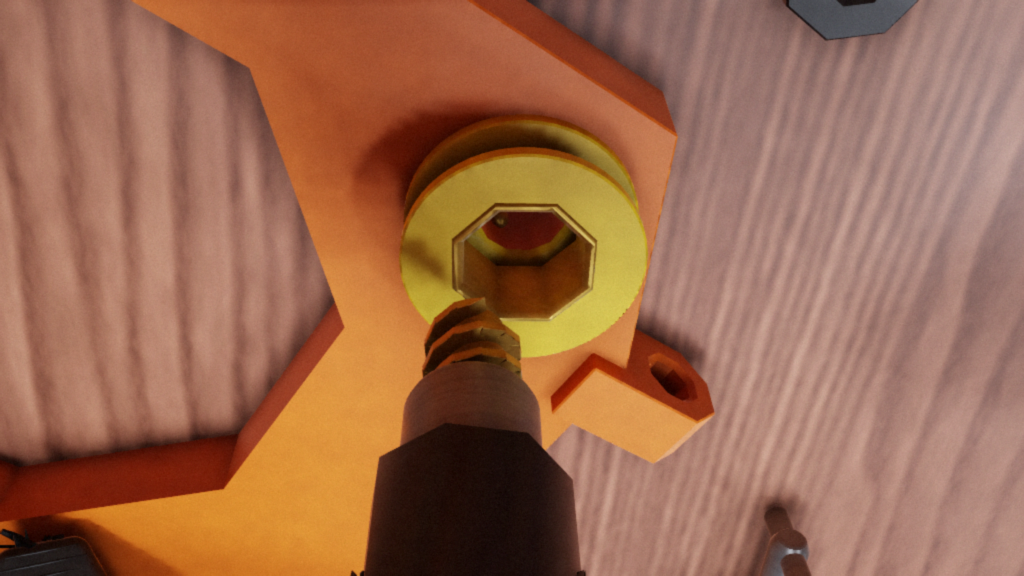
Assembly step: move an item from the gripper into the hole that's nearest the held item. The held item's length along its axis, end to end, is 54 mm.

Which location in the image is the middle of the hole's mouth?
[523, 266]

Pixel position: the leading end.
[473, 330]

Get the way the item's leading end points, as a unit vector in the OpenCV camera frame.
[-0.02, -0.60, 0.80]

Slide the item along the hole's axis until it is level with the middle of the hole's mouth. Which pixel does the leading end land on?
[473, 283]

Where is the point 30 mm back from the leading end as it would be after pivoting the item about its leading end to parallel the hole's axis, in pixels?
[472, 509]

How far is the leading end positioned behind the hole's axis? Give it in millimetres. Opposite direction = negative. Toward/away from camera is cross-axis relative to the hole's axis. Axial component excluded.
2.6

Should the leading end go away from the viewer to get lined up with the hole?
no

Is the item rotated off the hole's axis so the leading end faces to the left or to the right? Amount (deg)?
0°
